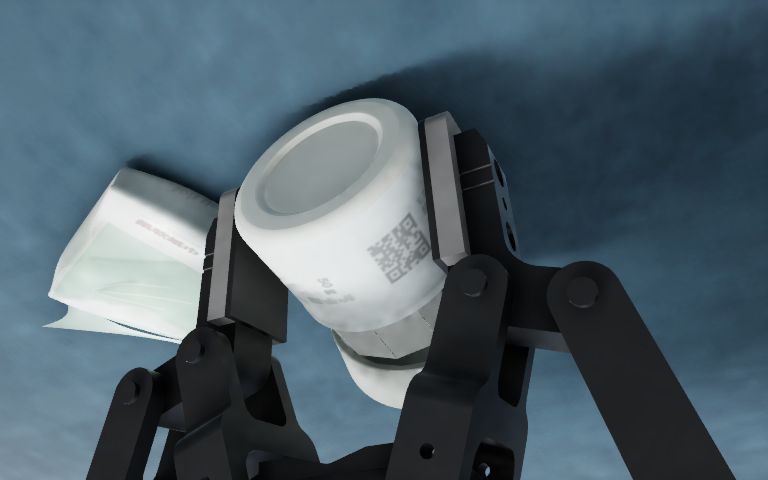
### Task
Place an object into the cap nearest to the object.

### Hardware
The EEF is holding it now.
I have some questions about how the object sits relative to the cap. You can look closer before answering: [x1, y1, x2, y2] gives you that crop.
[260, 30, 610, 380]
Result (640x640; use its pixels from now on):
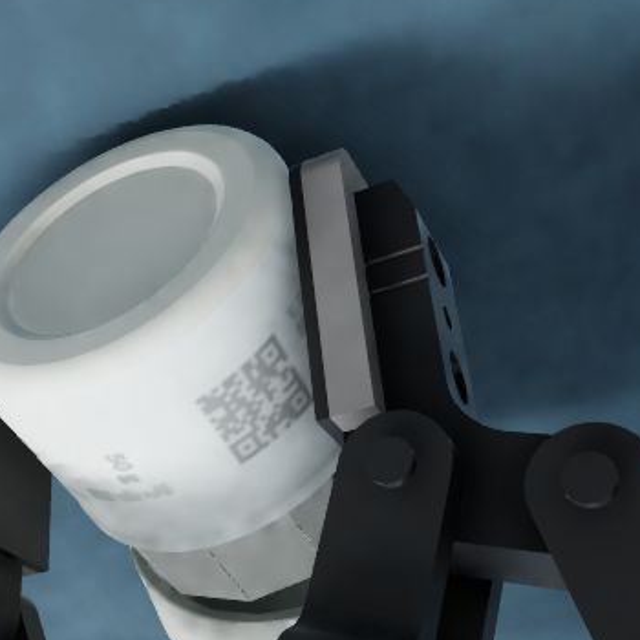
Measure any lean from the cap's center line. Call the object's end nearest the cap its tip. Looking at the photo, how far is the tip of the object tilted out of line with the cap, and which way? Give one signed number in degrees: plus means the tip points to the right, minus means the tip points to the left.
10°
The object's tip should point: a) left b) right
a
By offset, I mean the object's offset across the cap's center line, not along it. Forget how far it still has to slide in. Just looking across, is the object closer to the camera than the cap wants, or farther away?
closer
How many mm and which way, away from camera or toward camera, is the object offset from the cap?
1.7 mm toward the camera.
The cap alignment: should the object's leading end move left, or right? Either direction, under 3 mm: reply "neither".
neither
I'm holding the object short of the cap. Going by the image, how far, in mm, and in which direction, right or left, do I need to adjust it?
1.0 mm, right
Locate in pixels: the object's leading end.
(266, 470)
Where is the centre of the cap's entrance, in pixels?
(280, 489)
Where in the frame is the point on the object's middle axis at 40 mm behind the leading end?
(139, 289)
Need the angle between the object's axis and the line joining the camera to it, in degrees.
46°
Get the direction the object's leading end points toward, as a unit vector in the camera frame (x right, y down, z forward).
[0.44, 0.64, 0.63]
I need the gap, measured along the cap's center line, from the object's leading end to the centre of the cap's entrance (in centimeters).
0.67 cm
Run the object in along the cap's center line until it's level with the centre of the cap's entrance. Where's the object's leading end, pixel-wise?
(277, 498)
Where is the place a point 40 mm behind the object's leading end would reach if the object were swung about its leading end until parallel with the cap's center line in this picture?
(184, 265)
